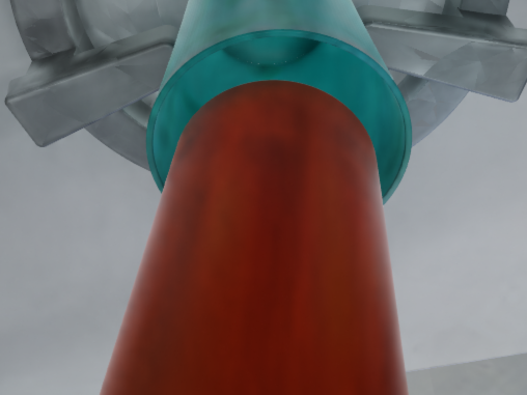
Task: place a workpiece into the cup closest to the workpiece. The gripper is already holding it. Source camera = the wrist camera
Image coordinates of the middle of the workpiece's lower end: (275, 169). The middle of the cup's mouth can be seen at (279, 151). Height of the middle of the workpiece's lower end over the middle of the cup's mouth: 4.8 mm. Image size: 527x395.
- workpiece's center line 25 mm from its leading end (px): (268, 252)
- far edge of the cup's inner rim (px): (285, 244)
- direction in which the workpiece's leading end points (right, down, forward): [0.04, -0.46, 0.89]
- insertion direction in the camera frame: [-0.04, -0.57, 0.82]
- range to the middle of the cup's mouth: 13.4 cm
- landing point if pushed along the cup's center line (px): (274, 154)
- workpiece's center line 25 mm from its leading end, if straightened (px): (281, 269)
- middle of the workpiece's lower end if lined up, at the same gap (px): (280, 166)

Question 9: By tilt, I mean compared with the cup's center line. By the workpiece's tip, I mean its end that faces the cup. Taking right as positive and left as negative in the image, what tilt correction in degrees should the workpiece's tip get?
-4°

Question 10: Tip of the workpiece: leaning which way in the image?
Right

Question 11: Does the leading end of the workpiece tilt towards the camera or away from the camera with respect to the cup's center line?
away

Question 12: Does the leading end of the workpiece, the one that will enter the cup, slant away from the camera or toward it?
away

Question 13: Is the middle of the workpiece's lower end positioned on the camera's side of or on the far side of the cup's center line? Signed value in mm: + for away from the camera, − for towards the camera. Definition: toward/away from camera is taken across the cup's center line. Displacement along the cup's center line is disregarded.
1
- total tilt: 9 deg
